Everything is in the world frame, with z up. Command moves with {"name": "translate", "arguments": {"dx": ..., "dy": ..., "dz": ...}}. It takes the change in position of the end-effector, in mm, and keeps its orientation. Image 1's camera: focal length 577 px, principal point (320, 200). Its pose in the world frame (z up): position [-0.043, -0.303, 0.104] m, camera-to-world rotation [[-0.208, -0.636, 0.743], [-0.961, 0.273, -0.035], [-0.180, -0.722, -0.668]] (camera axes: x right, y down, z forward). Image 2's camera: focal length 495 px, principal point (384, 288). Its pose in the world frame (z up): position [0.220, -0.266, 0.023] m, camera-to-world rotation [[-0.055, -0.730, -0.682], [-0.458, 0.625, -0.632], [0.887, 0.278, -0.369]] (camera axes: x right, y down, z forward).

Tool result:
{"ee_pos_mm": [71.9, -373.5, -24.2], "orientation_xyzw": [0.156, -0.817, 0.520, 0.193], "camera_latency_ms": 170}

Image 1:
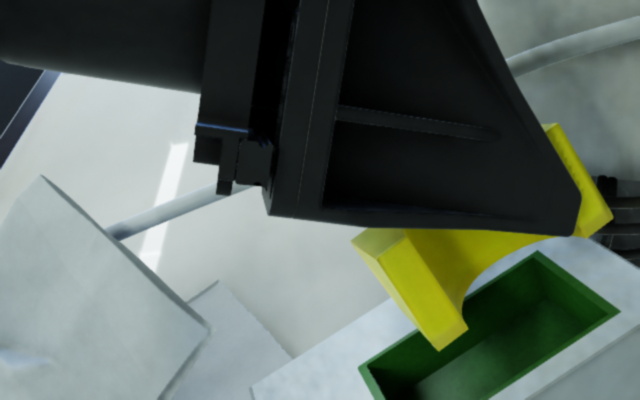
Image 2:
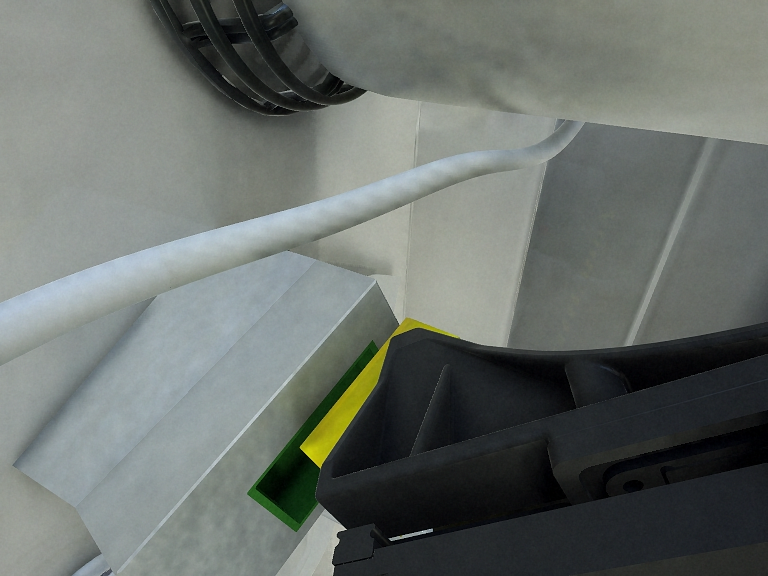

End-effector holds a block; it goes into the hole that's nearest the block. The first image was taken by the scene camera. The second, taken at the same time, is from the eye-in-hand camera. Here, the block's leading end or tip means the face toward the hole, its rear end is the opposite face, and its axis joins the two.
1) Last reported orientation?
[0.156, -0.817, 0.520, 0.193]
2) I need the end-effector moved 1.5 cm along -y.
{"name": "translate", "arguments": {"dx": 0.0, "dy": -15.0, "dz": 0.0}}
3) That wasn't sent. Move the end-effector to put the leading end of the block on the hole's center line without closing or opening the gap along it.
{"name": "translate", "arguments": {"dx": -10.3, "dy": 15.4, "dz": -1.4}}
